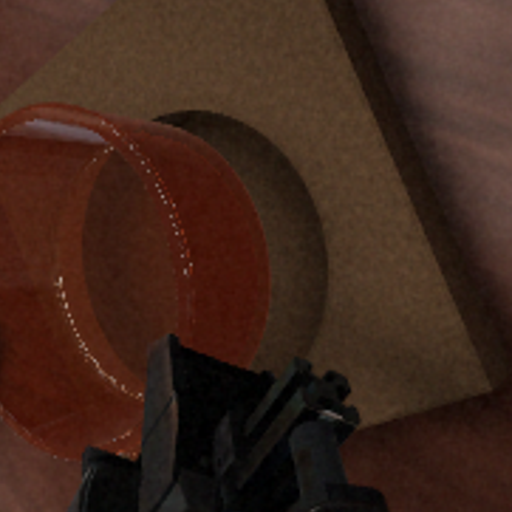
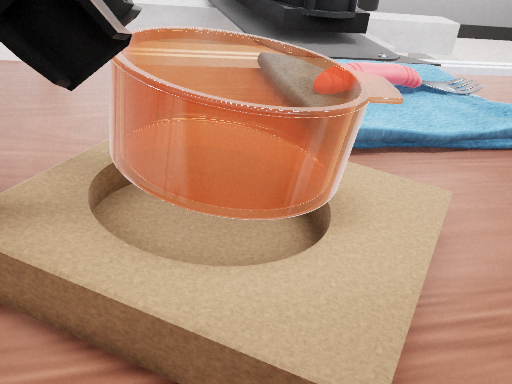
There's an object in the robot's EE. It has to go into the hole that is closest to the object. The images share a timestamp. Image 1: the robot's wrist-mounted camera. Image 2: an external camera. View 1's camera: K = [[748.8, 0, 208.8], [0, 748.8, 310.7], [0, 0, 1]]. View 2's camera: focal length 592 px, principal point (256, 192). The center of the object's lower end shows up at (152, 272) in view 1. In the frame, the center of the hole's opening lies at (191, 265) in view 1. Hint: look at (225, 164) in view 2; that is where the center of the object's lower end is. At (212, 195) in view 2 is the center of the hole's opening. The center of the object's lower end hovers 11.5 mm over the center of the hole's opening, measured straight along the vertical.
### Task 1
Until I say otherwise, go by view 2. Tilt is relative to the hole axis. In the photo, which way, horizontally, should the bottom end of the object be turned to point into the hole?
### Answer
Right

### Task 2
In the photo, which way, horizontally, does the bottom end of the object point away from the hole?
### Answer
Left

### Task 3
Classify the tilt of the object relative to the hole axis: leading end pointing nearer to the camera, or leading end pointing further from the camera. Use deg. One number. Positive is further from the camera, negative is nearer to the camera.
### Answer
0

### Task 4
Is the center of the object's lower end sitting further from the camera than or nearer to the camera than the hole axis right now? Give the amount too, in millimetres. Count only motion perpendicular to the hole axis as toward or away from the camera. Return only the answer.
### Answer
further, 3.9 mm

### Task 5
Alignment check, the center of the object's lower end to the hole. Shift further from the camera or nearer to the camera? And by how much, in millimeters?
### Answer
nearer, 3.9 mm
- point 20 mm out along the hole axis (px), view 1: (148, 275)
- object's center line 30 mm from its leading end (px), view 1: (73, 284)
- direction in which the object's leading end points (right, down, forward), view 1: [0.60, -0.14, 0.78]
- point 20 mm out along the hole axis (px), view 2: (217, 145)
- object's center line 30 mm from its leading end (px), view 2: (239, 84)
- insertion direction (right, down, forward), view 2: [-0.13, 0.88, 0.46]
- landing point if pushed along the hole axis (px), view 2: (222, 192)
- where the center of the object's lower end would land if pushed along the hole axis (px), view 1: (177, 266)

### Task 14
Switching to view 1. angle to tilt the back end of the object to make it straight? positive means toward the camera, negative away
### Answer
+2°

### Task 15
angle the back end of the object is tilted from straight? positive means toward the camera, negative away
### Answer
-2°
